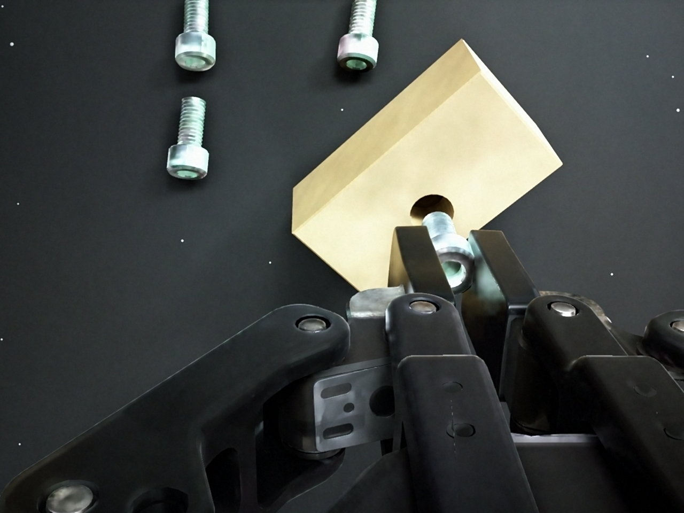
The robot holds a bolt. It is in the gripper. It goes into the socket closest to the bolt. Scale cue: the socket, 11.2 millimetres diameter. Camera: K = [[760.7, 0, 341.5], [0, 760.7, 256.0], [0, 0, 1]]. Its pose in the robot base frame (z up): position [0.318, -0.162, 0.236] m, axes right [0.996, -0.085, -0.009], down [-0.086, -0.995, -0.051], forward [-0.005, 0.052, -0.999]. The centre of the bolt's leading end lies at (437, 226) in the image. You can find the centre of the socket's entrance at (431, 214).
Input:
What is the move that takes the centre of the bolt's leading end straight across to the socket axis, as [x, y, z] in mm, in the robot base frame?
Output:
[0.1, -1.6, -1.1]
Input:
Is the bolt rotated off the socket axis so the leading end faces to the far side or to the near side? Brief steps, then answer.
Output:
Leading end at (437, 226)
20 mm back along its center line: (448, 265)
If it were straight, that would be at (450, 271)
The difference has a component of 6.2 px to the near side
At about 3.8 px/mm, that's 6.2 / 3.8 = 1.6 mm
Its back end leans asin(1.6 / 20) = 5° that way, so its leading end points to the far side
Final answer: Far side
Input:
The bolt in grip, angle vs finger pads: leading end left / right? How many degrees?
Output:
2° right
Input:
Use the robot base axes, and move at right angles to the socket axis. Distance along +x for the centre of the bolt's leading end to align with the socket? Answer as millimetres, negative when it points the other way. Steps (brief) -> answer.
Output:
Move right ≈ -0.3 mm, along [0.97, 0.19, 0.13]
Move to the far side ≈ 1.9 mm, along [0.24, -0.80, -0.55]
x: -0.3 × 0.97 + 1.9 × 0.24 = 0.2 mm
Final answer: 0.2
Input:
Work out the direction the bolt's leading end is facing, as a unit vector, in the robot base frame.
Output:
[0.03, 0.51, -0.86]
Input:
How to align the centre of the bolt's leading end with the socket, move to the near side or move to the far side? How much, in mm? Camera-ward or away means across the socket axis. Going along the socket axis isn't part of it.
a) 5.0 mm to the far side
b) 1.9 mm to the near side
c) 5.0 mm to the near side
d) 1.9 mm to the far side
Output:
d
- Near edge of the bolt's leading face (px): (432, 212)
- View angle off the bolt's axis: 26°
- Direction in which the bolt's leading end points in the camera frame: [-0.01, -0.46, 0.89]
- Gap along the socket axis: 9.6 mm
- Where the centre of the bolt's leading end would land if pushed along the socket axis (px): (431, 207)
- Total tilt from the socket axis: 5°
